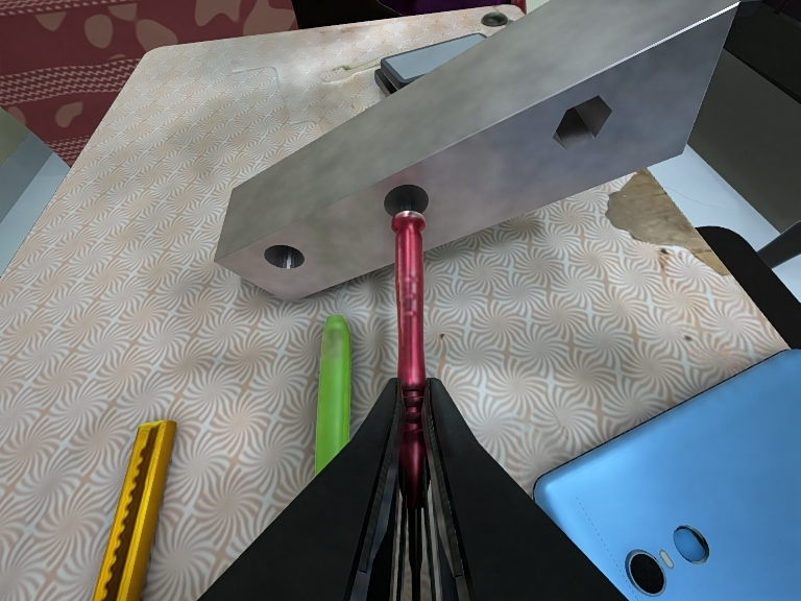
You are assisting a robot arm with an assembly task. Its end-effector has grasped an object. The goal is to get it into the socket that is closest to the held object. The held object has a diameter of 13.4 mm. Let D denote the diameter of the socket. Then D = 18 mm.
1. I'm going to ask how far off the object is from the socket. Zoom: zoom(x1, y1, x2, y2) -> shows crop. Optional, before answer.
zoom(270, 120, 480, 330)
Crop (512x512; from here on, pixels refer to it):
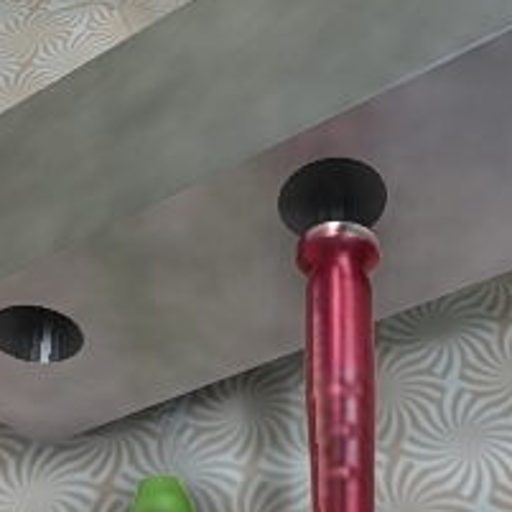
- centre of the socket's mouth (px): (332, 202)
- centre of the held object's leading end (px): (337, 244)
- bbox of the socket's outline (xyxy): [277, 157, 387, 242]
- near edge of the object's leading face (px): (333, 216)
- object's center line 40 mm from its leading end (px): (342, 475)
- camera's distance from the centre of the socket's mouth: 12.9 cm
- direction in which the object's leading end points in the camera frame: [-0.01, -0.92, 0.40]
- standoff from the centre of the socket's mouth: 7.3 mm
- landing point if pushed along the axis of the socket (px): (333, 212)

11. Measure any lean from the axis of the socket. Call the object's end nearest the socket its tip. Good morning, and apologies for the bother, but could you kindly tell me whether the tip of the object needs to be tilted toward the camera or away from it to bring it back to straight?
Away

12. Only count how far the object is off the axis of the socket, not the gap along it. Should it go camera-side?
Yes.

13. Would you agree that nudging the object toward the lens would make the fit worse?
No

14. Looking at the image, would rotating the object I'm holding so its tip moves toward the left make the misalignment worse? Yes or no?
No
